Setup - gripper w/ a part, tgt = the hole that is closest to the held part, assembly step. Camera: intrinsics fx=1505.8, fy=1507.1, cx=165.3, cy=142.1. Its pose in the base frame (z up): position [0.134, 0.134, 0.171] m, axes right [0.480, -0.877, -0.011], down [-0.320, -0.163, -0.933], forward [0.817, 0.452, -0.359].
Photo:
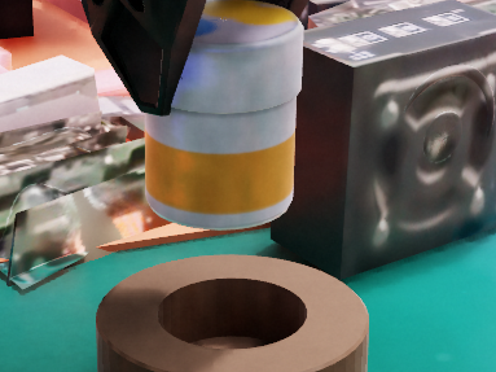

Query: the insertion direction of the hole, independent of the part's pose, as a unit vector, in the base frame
[0.00, 0.00, -1.00]
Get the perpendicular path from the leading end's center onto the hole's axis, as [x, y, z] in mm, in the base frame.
[-0.9, -3.6, 0.0]
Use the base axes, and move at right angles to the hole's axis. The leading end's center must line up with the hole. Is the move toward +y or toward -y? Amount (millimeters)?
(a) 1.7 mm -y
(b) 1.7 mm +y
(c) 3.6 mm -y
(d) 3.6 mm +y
c
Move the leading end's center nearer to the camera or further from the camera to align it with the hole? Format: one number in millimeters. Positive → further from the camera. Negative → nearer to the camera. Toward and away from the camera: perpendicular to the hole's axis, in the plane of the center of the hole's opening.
-2.4
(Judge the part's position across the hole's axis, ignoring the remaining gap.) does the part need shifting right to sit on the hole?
yes
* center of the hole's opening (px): [232, 311]
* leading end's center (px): [219, 199]
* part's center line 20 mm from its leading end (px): [220, 110]
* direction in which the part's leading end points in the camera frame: [0.00, 0.93, 0.37]
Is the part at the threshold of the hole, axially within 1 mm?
no
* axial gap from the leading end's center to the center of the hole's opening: 25.0 mm
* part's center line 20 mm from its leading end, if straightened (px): [219, 110]
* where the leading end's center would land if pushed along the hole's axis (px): [219, 306]
